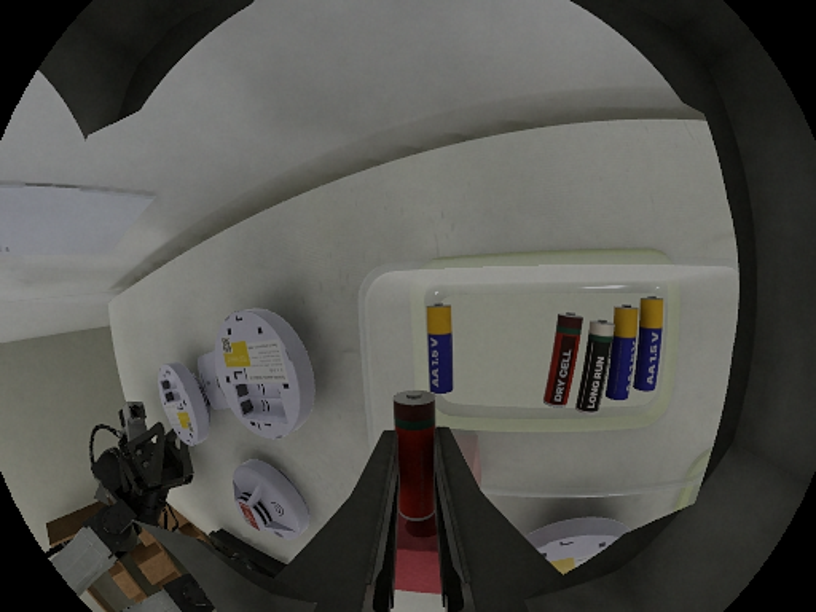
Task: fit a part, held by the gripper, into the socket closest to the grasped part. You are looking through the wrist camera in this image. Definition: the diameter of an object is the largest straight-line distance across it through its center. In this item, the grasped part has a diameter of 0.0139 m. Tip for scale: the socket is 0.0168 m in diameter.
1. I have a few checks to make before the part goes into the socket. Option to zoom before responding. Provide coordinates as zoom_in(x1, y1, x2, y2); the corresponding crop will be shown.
zoom_in(340, 390, 530, 580)
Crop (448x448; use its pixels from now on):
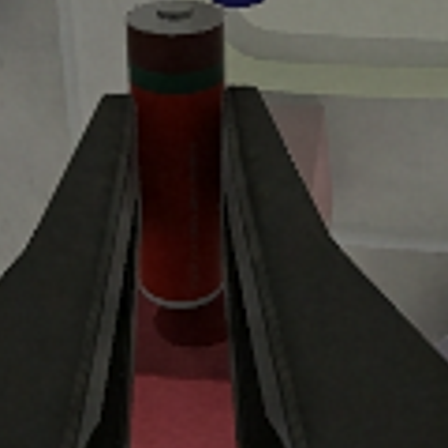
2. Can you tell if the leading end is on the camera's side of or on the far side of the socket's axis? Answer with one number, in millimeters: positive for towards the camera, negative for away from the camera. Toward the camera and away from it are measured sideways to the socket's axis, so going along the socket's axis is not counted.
3
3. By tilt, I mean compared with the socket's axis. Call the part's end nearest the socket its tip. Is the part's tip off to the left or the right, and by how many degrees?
The left, 7.8°
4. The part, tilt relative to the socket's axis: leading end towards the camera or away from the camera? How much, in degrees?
Away, 2.2 degrees
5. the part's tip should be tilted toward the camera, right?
yes
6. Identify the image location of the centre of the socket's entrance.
(201, 315)
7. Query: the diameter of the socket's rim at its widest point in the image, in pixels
95 px
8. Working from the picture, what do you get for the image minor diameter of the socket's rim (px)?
60 px
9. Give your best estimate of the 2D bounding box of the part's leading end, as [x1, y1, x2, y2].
[139, 256, 224, 309]
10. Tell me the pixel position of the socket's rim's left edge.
(154, 324)
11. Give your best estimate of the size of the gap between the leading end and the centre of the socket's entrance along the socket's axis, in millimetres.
12 mm
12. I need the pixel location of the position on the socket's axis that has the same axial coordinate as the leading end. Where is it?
(191, 268)
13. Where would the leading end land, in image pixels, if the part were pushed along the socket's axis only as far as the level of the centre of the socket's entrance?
(192, 329)
